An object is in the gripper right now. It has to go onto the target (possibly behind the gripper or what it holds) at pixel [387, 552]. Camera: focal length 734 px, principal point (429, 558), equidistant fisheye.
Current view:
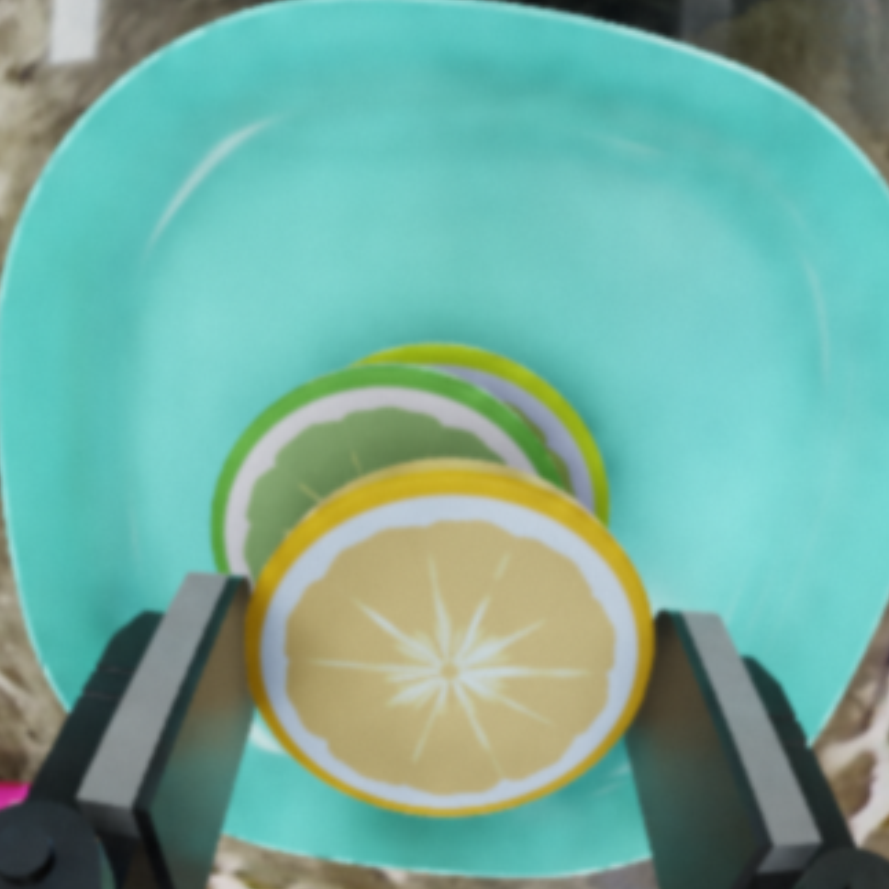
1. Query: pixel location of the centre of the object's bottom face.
(448, 636)
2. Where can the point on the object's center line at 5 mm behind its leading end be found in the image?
(449, 657)
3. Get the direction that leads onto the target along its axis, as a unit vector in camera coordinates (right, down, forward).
[0.02, -0.45, 0.89]
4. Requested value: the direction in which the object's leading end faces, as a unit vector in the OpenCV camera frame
[0.00, -0.44, 0.90]
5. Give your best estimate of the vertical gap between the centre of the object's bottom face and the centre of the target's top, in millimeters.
9
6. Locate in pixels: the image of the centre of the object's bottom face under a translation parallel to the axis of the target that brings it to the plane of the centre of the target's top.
(448, 600)
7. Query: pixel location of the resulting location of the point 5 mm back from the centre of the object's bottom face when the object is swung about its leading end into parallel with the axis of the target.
(448, 658)
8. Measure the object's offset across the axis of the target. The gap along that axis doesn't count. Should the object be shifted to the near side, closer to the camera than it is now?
Yes
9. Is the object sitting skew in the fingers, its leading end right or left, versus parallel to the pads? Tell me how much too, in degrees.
0.6° left
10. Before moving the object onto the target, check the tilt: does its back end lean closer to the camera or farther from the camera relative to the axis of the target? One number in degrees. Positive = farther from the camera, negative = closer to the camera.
-1.0
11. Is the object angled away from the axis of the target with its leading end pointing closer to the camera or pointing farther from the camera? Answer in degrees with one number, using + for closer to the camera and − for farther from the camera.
-1.0
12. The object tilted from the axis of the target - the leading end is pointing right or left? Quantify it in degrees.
1.1° left
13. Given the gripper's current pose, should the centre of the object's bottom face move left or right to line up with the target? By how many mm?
9 mm left
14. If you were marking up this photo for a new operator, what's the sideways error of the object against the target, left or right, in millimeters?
Right, 9 mm
